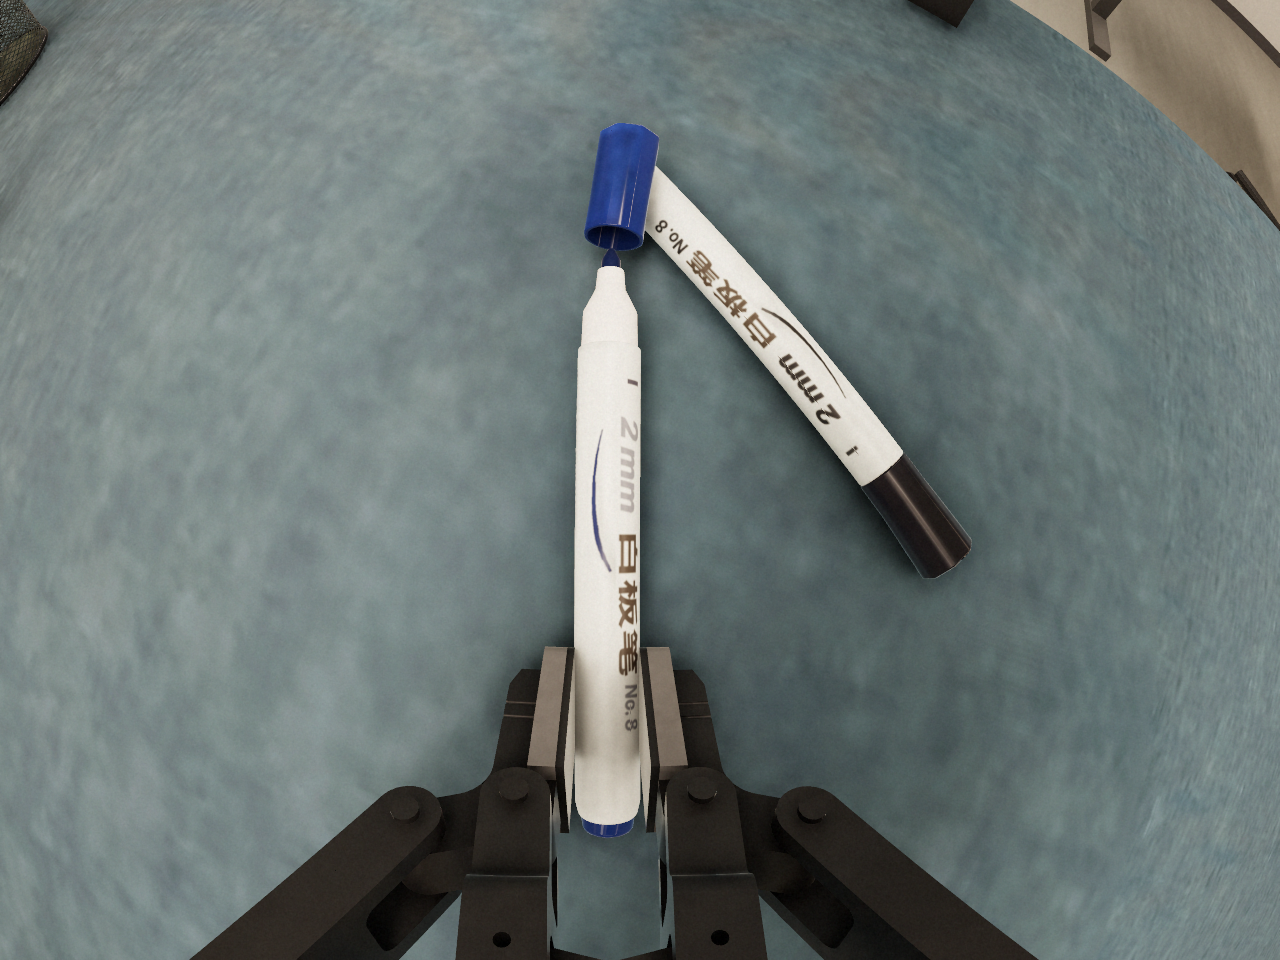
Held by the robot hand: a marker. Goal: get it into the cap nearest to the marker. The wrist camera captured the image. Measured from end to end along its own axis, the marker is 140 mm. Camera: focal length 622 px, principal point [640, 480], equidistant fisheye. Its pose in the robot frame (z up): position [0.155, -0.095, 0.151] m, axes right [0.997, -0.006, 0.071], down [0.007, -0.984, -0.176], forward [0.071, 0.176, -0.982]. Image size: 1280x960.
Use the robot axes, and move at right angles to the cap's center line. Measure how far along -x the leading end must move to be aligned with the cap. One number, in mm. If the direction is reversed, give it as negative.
0
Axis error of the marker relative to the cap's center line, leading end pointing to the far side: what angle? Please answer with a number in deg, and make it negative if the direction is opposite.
+1
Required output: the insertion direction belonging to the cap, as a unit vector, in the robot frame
[0.12, 0.99, 0.11]
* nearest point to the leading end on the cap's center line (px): [611, 249]
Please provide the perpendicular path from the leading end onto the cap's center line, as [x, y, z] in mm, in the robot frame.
[0.1, 0.0, 0.2]
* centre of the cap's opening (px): [613, 238]
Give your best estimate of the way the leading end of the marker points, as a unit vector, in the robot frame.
[0.00, 1.00, 0.09]
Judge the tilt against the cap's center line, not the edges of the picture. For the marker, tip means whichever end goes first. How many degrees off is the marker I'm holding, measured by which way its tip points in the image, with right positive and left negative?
-7°
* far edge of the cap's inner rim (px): [611, 249]
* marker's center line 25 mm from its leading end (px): [609, 345]
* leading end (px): [611, 249]
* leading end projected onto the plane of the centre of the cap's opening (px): [613, 238]
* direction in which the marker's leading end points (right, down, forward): [0.00, -1.00, 0.08]
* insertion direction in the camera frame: [0.13, -0.99, 0.07]
